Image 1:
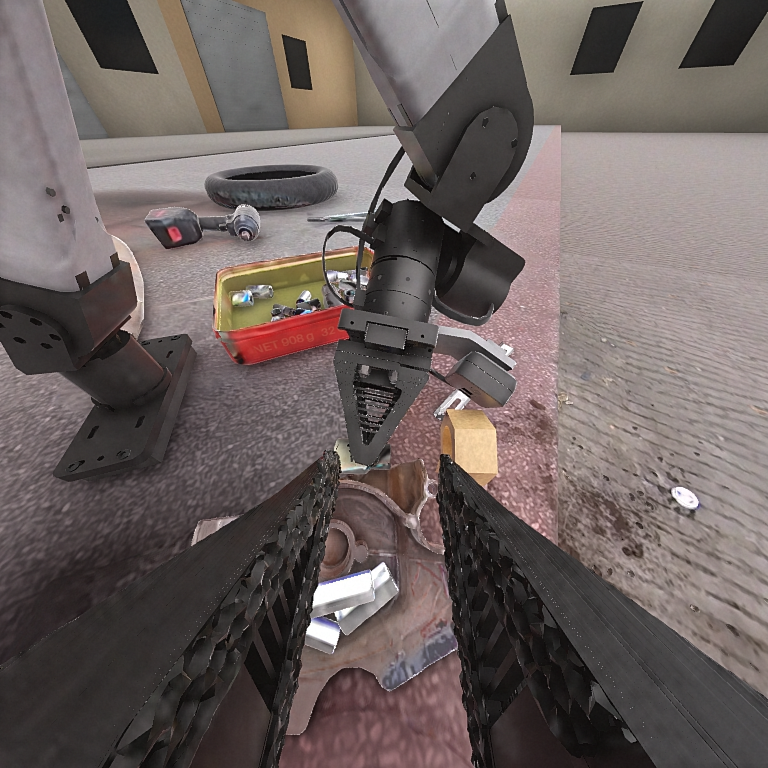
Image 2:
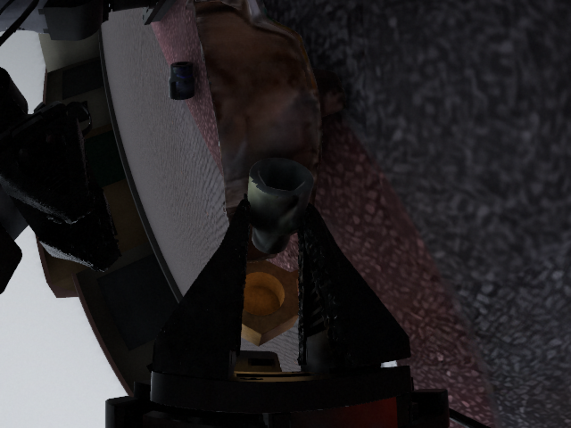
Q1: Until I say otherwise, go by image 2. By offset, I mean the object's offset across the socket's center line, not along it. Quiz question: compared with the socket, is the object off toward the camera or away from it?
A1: Away from it

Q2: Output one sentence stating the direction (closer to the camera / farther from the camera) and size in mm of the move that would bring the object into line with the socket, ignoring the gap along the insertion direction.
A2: Move it 10 mm closer to the camera.
